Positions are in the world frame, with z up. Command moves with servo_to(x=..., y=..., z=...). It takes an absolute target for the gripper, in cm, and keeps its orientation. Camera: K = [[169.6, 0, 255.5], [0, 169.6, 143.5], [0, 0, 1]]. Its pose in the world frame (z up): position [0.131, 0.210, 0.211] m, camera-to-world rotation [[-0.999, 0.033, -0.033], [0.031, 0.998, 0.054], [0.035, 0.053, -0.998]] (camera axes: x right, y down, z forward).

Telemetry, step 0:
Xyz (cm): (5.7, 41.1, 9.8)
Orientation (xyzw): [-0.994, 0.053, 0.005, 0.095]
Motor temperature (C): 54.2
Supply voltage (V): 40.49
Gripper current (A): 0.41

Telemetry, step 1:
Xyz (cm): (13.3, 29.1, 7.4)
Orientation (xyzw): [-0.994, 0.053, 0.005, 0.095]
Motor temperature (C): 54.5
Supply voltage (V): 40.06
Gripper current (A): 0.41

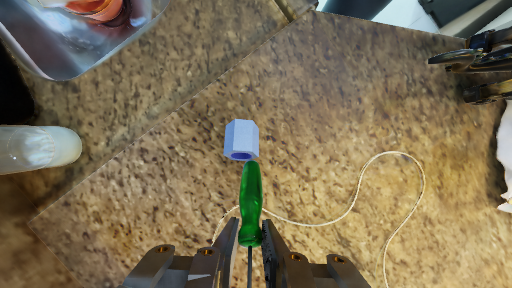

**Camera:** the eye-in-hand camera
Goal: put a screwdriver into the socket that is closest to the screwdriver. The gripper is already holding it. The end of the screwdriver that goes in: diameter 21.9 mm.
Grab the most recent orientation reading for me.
[-0.994, 0.053, 0.005, 0.095]
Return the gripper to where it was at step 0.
servo_to(x=5.7, y=41.1, z=9.8)
